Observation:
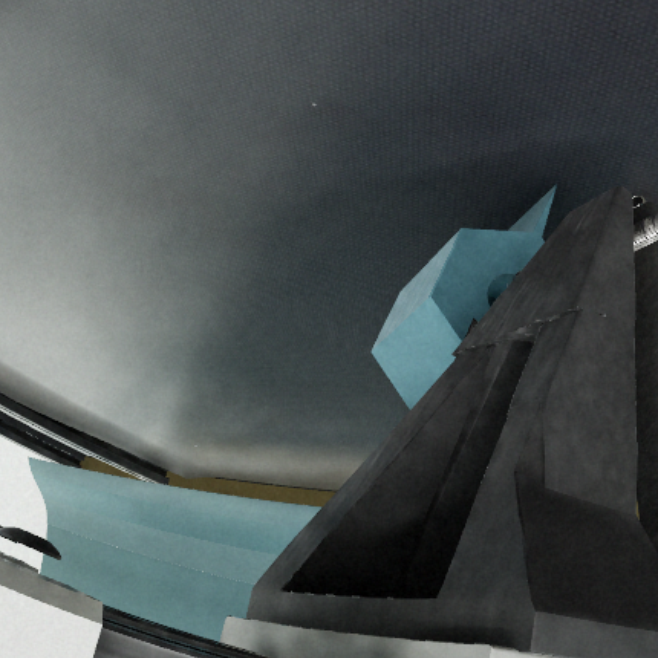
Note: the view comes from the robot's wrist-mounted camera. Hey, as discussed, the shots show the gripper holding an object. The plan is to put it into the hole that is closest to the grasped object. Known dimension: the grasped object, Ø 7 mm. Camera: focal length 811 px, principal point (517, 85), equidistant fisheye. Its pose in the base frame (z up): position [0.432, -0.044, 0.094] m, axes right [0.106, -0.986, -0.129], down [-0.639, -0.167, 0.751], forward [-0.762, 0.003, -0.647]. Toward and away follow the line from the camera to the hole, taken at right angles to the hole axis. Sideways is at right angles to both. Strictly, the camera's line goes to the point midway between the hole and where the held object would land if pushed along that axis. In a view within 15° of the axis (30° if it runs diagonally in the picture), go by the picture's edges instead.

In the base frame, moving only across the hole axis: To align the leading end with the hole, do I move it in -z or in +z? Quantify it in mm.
0.0 mm

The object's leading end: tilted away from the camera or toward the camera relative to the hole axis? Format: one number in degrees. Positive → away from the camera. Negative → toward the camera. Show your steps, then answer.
If it were straight, the object would be seen about 34° from end-on
It's seen about 47° from end-on
Its tail end leans 47 - 34 = 13° away from the camera, so its leading end points toward the camera
Answer: -13

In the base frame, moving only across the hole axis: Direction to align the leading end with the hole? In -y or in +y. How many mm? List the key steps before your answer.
Move down in the image ≈ 0.2 mm, along [-0.27, -0.74, 0.62]
Move away from the camera ≈ 0.2 mm, along [-0.21, -0.58, -0.78]
y: 0.2 × -0.74 + 0.2 × -0.58 = -0.3 mm
Answer: -y, 0.3 mm

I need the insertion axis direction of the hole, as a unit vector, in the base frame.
[-0.94, 0.34, 0.00]

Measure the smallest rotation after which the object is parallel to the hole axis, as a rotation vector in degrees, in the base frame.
[-1, -3, 15]

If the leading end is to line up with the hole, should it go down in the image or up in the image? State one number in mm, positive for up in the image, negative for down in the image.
-0.2

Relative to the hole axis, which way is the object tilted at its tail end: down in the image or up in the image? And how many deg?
down, 10°

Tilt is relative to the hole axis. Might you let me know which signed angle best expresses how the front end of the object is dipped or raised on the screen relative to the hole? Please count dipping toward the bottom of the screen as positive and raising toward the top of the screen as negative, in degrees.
-10°

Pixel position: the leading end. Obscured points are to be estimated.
(517, 293)

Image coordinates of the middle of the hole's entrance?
(512, 298)

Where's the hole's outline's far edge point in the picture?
(529, 284)

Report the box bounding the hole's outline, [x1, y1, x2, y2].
[487, 273, 536, 324]

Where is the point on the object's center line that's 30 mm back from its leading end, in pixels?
(642, 234)

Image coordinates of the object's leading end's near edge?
(506, 301)

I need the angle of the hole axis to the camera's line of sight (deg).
33°

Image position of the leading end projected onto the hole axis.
(518, 293)

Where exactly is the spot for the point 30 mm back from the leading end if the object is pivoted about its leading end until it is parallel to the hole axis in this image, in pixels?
(602, 225)

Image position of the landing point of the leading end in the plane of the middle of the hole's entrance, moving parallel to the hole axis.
(510, 298)
